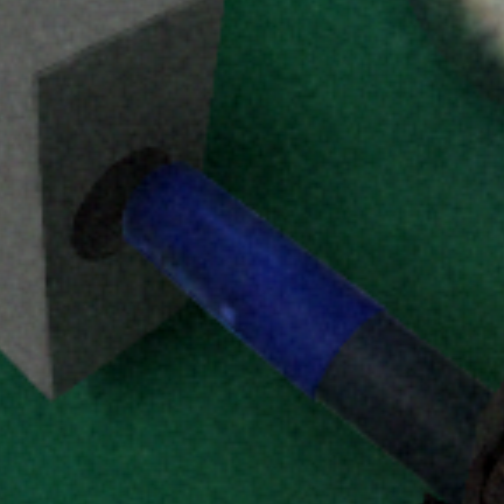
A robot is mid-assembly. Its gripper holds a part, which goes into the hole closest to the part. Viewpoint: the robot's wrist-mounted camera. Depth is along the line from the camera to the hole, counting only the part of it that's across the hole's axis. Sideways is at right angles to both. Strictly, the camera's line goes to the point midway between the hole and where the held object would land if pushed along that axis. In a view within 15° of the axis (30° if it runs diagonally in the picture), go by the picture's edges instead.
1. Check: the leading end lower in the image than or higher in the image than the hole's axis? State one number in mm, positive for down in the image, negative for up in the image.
-4.0

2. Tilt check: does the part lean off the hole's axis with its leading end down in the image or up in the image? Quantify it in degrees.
0 deg
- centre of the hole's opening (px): [123, 205]
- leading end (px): [154, 199]
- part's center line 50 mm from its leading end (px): [392, 386]

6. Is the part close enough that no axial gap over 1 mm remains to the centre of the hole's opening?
no
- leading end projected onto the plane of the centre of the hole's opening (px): [143, 190]
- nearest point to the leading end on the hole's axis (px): [135, 215]
